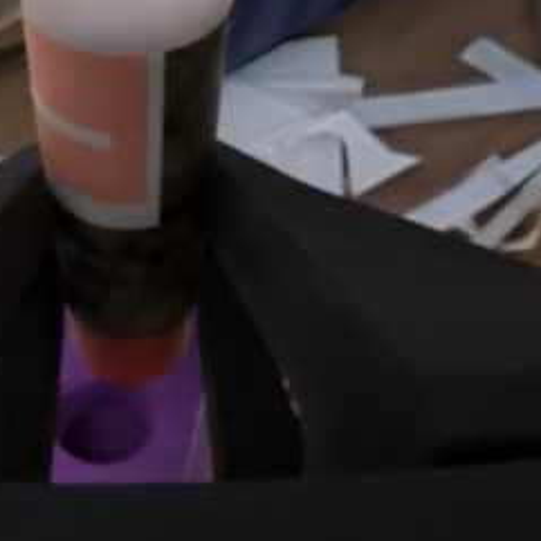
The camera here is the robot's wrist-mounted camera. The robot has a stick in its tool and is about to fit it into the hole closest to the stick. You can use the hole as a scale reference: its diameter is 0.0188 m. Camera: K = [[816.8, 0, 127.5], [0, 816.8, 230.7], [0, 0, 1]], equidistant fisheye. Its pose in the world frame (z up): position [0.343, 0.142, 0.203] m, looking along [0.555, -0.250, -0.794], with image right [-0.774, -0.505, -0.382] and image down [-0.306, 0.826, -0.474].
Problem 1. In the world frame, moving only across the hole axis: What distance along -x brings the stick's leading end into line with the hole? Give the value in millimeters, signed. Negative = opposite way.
-3

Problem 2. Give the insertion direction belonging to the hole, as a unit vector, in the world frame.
[0.30, 0.21, -0.93]

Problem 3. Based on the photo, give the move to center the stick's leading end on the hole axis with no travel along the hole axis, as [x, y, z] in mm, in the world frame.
[3.0, 4.6, 2.0]

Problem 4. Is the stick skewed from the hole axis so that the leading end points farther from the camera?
No

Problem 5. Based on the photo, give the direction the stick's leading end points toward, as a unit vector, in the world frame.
[0.27, 0.28, -0.92]
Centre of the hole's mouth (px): (101, 413)
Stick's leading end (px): (130, 335)
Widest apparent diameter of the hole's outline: 107 px
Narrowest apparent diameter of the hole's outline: 99 px
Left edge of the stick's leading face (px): (72, 340)
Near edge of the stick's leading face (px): (136, 388)
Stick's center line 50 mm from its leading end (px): (128, 85)
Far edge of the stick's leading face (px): (125, 286)
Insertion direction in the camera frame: [0.02, 0.53, 0.85]
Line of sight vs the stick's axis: 28°
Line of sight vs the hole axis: 19°
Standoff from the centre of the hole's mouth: 28 mm
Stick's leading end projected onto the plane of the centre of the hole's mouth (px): (133, 401)
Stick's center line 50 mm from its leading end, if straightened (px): (123, 111)
